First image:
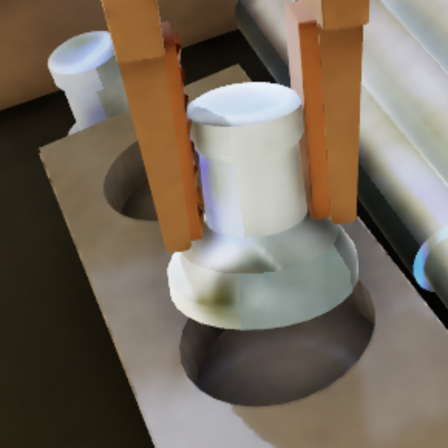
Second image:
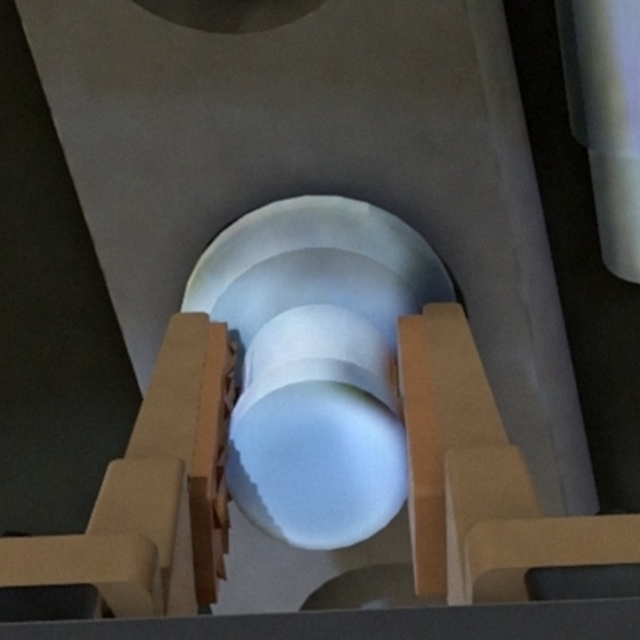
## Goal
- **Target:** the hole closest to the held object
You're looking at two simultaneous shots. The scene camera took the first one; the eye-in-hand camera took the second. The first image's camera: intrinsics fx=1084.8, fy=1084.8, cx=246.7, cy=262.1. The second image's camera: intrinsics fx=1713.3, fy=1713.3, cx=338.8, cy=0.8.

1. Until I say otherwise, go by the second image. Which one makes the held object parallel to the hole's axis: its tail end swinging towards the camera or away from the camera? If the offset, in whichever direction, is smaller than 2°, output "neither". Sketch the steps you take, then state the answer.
If it were straight, the held object would be seen about 39° from end-on
It's seen about 25° from end-on
Its tail end leans 39 - 25 = 14° towards the camera, so its leading end points away from the camera
Final answer: Away
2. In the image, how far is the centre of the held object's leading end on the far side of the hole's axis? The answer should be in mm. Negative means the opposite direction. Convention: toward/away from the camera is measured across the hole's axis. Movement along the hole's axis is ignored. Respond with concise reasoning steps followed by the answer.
The second image: leading end at [319, 325], hole at [326, 318]
The first image: leading end at [264, 279], hole at [275, 328]
Let g be the gap along the axis, d the offset away from the second image's camera, and s the offset to the right in the second image
s ≈ -0.6 mm
In the second image it looks 1.0 mm out along the axis: 0.62 g + 0.78 d = 1.0
In the first image it looks 8.8 mm out along the axis: 0.72 g - 0.66 d - 0.2 s = 8.8
Solving: g = 7.7 mm, d = -4.8 mm
Final answer: -4.8
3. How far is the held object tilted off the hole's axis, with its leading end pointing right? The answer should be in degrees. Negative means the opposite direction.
-7
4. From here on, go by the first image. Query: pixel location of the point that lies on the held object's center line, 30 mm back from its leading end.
[245, 121]
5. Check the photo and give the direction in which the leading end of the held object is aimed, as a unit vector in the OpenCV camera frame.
[0.11, 0.88, 0.47]
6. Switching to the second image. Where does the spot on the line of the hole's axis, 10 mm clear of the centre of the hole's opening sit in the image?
[312, 369]
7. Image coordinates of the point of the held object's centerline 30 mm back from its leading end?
[319, 451]
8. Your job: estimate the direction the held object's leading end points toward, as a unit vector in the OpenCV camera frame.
[-0.01, -0.25, 0.97]
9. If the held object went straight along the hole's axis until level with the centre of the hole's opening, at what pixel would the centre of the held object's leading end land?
[330, 288]
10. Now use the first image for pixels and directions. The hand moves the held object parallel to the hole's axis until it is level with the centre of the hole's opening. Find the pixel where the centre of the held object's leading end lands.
[274, 309]
